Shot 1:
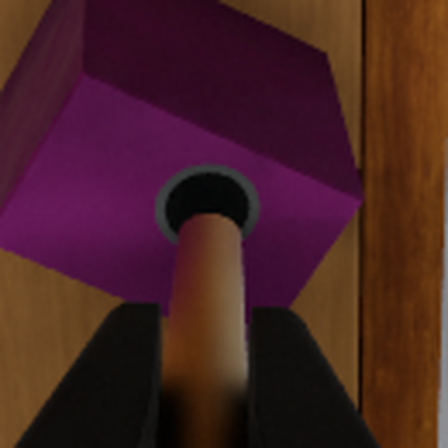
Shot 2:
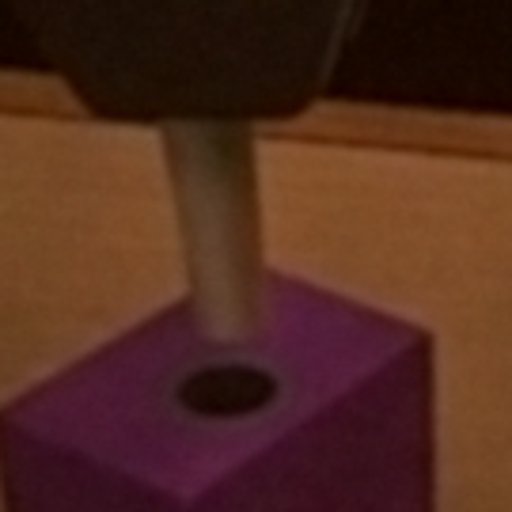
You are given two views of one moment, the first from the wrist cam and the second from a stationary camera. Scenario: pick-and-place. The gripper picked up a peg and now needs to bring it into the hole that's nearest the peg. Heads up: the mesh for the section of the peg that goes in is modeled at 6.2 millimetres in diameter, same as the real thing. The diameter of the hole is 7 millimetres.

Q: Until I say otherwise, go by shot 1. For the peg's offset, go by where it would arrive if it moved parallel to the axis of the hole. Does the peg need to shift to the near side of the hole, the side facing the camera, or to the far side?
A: far

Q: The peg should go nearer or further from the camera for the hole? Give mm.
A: Further, 0.8 mm.

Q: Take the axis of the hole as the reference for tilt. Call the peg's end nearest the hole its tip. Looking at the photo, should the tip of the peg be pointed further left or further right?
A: It should be pointed further left.

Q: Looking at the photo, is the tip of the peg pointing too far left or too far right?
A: It's pointing too far right.

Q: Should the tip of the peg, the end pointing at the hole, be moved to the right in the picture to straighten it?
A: No

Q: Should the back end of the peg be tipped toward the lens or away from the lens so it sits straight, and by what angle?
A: Toward the lens, 4°

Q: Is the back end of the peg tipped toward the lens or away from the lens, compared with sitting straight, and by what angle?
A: Away from the lens, 4°
